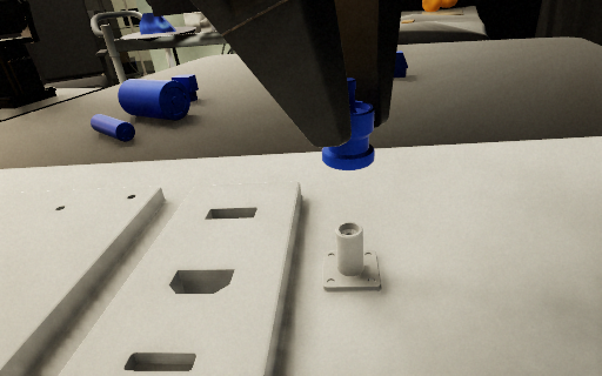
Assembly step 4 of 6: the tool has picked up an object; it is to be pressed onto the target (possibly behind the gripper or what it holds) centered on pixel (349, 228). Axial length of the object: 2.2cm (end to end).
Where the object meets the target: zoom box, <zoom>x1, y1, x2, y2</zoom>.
<zoom>250, 40, 470, 260</zoom>
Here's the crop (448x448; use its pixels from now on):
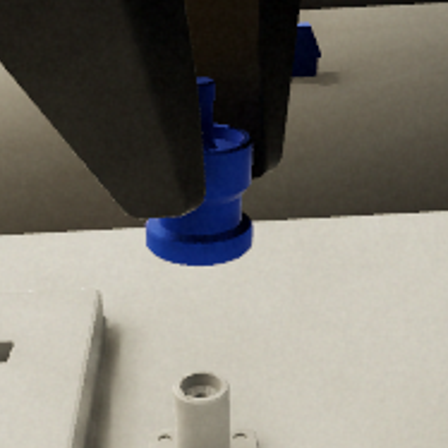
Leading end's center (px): [198, 244]
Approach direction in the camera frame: [0.09, 0.88, 0.47]
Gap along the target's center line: 21.7 mm
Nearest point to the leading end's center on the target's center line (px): [196, 252]
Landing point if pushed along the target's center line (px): [203, 375]
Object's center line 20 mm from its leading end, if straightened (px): [193, 97]
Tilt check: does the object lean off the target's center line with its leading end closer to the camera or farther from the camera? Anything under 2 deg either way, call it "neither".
neither
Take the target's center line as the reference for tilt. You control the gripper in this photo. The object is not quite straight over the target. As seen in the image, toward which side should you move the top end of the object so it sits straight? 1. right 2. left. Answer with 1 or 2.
2
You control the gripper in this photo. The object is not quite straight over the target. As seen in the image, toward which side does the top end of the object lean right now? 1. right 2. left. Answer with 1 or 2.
1
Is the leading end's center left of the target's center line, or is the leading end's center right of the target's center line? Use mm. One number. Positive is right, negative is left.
+0.4
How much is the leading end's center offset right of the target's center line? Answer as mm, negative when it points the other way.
+0.4
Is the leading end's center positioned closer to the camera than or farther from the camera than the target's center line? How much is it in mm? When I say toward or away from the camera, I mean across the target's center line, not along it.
Farther, 2.6 mm
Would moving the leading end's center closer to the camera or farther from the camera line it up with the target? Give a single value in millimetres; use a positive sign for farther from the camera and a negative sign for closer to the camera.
-2.6
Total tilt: 2.3 deg
